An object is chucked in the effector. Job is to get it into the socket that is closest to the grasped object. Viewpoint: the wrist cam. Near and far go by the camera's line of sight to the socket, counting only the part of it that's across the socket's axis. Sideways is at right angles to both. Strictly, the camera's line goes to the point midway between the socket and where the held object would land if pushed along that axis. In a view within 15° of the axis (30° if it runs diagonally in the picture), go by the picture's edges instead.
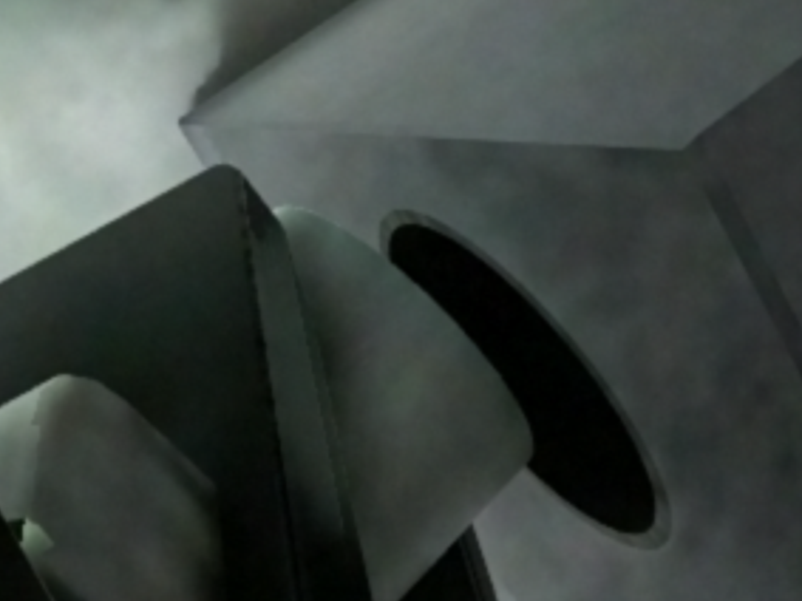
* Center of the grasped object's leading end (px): (395, 333)
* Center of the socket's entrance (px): (508, 376)
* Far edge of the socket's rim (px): (466, 400)
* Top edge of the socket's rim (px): (392, 232)
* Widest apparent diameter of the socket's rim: 392 px
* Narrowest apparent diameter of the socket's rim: 113 px
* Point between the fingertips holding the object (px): (208, 410)
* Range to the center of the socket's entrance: 7.6 cm
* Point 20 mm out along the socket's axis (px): (265, 565)
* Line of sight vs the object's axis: 75.2°
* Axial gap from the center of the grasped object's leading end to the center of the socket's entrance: 4.3 mm
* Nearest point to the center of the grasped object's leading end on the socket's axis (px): (458, 415)
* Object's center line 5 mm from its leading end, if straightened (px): (335, 377)
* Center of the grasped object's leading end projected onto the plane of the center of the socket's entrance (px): (445, 295)
